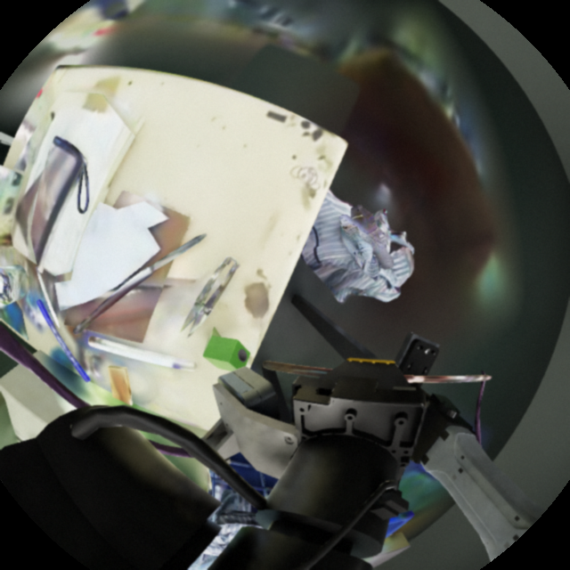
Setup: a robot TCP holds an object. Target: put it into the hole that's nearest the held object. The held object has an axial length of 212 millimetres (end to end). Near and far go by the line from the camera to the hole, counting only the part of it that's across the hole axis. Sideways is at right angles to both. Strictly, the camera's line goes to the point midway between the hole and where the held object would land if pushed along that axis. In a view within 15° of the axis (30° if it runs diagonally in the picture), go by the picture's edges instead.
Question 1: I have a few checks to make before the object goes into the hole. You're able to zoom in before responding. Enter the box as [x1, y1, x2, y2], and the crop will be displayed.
[200, 290, 310, 400]
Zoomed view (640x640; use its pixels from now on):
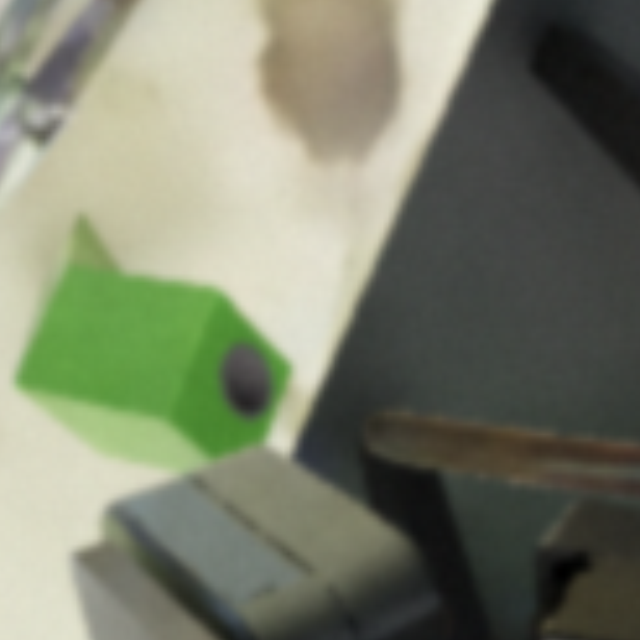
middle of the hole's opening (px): (247, 382)
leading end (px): (375, 433)
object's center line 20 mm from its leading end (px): (481, 451)
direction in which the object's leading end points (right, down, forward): [-0.91, 0.00, 0.42]
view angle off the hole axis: 57°
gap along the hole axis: 28.4 mm
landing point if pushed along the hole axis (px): (236, 408)
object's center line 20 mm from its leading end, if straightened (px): (482, 450)

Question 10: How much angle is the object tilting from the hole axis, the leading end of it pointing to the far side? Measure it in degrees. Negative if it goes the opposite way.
1
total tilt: 1°
